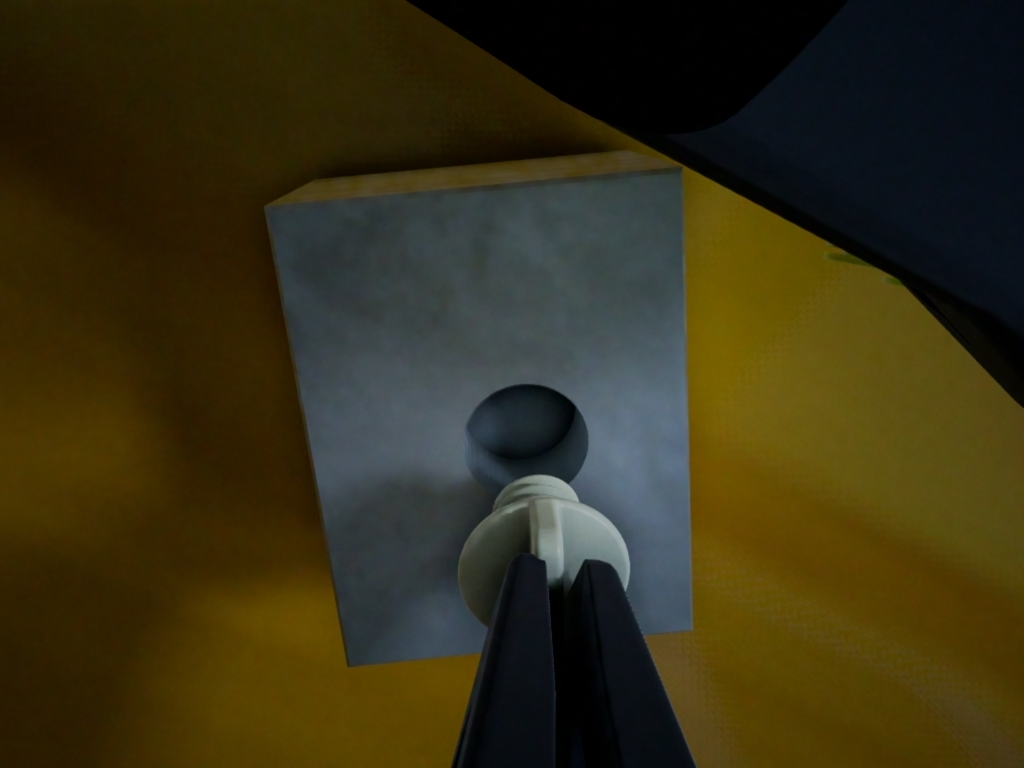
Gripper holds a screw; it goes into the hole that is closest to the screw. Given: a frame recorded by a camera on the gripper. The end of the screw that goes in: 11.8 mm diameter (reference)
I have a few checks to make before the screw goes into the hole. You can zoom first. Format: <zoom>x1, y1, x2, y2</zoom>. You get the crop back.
<zoom>400, 300, 740, 640</zoom>
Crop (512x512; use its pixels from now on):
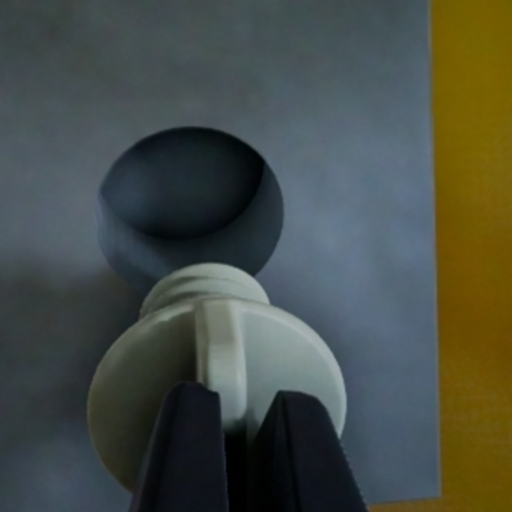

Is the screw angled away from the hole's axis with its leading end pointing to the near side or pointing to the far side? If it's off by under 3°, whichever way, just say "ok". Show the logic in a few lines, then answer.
If it were straight, the screw would be seen about 27° from end-on
It's seen about 31° from end-on
Its tail end leans 31 - 27 = 4° to the far side, so its leading end points to the near side
So: near side

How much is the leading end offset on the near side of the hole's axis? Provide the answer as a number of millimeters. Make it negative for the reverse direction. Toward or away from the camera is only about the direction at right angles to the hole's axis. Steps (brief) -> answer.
Leading end at (205, 312), hole at (189, 216)
Gap along the axis ≈ 3.5 mm
Pushed straight in, it lands at (202, 294)
Its miss has a component of 79.1 px to the far side
Scale that way ≈ 10.05 px/mm
Offset = 79.1 / 10.05 = 7.9 mm
So: -7.9

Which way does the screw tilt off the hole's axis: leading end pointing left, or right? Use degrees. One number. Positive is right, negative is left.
+1

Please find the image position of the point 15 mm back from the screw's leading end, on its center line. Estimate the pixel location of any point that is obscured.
(219, 412)

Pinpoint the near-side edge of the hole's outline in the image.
(173, 127)

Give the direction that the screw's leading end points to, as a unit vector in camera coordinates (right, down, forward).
[-0.05, -0.39, 0.92]

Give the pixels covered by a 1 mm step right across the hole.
11.1

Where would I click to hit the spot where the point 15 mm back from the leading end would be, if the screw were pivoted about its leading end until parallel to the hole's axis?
(221, 400)

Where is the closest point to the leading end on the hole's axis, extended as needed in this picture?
(192, 232)

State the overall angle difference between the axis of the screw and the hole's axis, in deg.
4
